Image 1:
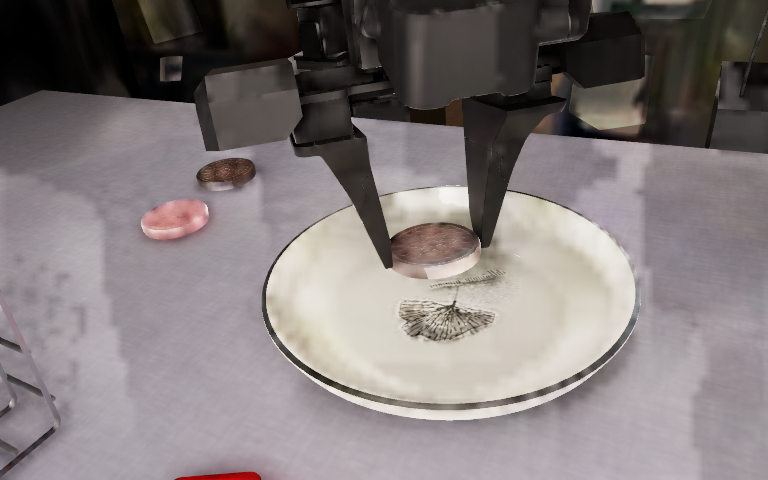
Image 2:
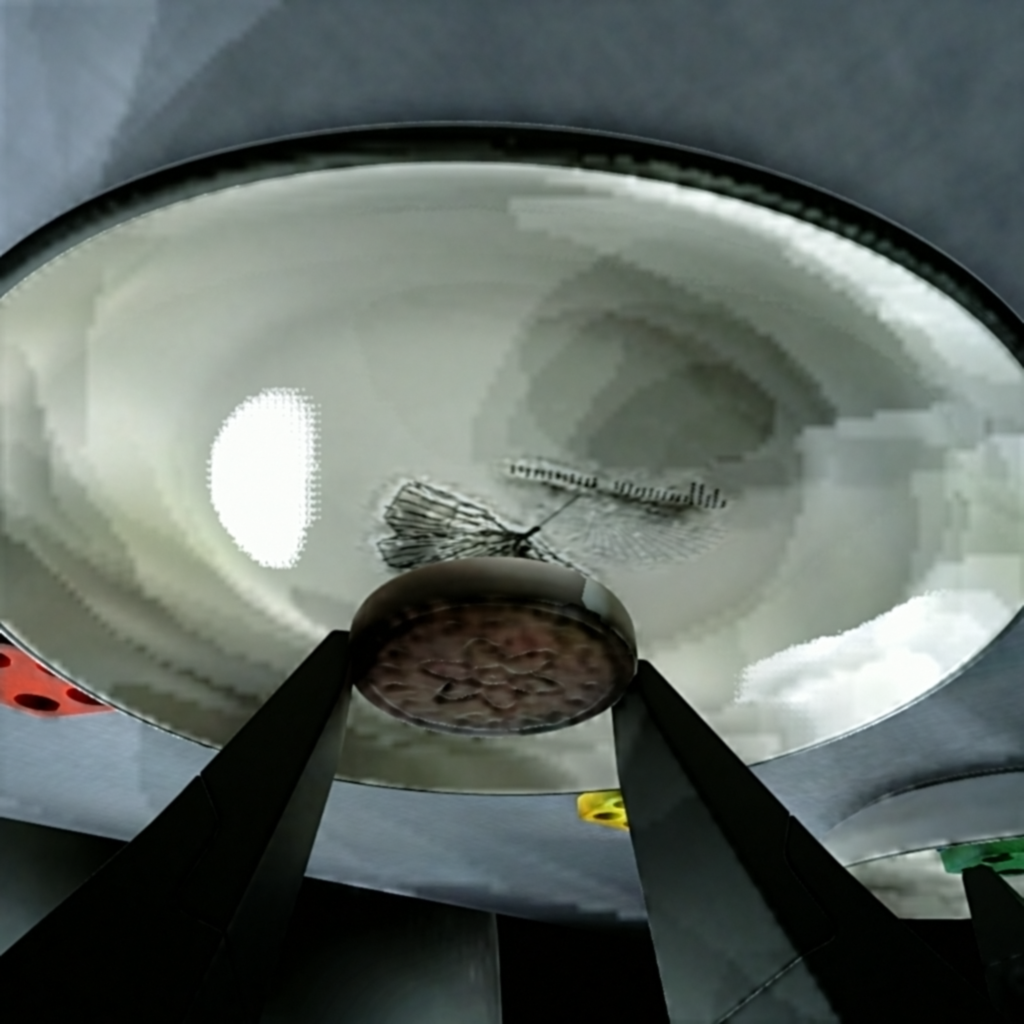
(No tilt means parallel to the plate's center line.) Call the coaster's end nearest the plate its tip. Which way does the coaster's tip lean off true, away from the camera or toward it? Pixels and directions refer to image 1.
Toward
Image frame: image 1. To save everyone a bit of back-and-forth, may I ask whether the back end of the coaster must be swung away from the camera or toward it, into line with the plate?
Toward
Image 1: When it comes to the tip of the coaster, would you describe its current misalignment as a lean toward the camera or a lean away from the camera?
Toward
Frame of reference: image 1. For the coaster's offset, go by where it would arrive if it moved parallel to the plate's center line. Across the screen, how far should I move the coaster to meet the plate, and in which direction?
4 mm to the right
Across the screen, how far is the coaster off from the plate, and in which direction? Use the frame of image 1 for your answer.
4 mm to the left
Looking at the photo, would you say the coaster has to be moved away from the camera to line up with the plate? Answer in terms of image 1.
No
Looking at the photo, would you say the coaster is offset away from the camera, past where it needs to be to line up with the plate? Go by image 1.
Yes
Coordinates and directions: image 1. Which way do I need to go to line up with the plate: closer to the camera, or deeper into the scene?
Closer to the camera.
